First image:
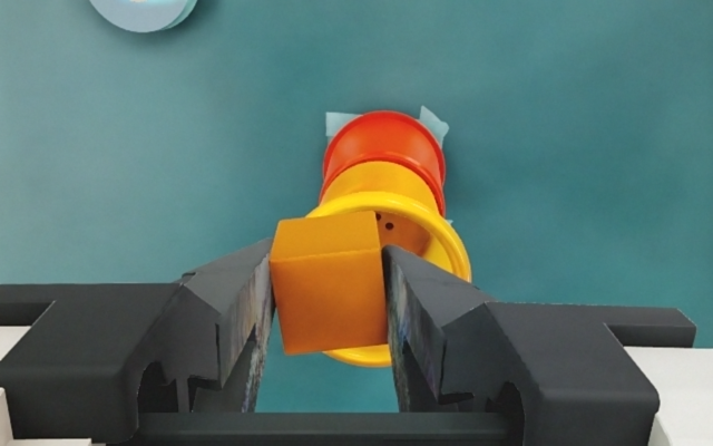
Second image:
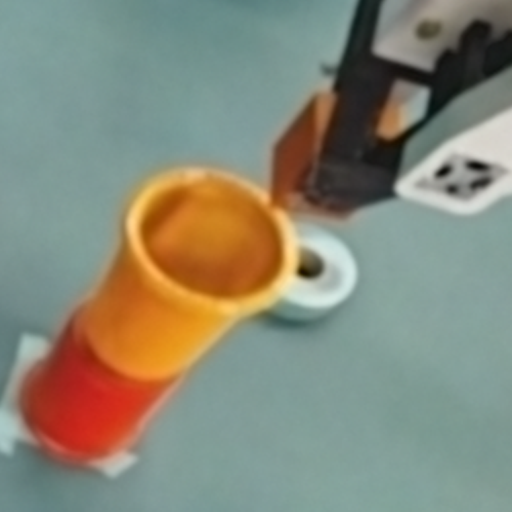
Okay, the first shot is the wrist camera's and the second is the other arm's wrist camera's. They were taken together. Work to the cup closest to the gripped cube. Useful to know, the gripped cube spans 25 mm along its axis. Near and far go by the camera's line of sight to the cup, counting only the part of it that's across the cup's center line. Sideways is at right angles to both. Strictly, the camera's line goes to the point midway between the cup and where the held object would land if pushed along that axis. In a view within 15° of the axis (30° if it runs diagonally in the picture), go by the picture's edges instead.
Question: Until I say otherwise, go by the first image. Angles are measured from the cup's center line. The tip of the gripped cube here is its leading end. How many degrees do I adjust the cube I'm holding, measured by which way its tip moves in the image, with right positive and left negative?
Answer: 5°
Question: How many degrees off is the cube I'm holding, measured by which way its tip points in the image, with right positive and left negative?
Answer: -5°
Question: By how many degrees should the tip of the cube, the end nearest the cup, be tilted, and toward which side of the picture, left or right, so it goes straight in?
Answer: 5° to the right
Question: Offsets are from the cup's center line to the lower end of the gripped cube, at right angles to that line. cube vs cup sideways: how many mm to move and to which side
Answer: 12.7 mm, right
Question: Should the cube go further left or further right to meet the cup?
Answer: right
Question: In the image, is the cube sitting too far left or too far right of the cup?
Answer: Left
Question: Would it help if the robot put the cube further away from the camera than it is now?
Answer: Yes
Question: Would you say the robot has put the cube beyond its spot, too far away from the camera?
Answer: No
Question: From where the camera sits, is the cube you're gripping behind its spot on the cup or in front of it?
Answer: In front
